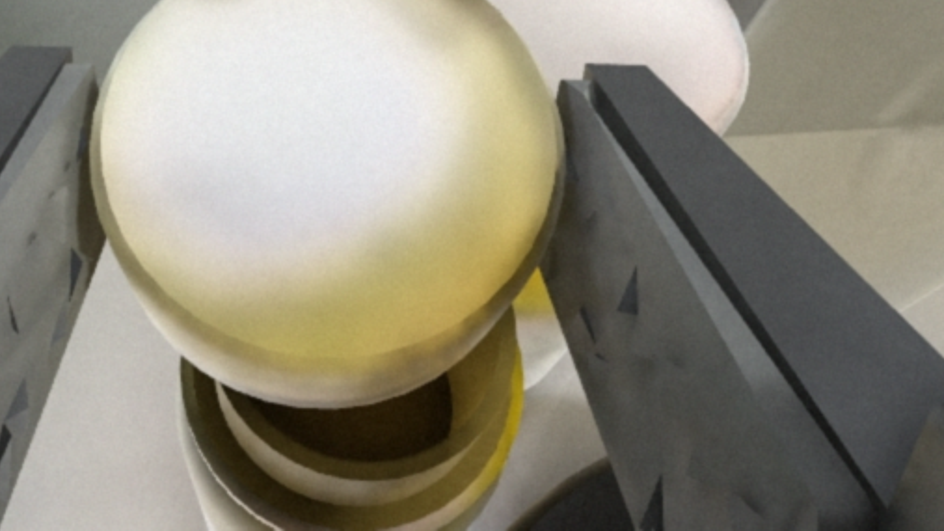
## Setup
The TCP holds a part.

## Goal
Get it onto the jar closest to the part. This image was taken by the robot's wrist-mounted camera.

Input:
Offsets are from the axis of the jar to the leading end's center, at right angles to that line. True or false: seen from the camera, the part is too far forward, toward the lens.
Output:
False
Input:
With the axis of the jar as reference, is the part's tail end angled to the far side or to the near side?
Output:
Near side
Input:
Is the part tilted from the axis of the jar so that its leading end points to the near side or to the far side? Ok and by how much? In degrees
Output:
8° to the far side
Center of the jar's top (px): [362, 319]
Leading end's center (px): [320, 201]
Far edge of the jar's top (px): [382, 184]
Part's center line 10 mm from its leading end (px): [325, 153]
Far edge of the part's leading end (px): [352, 27]
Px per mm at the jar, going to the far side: 11.2
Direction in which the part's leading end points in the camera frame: [0.00, 0.40, 0.92]
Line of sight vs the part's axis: 19°
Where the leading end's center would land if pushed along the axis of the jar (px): [314, 255]
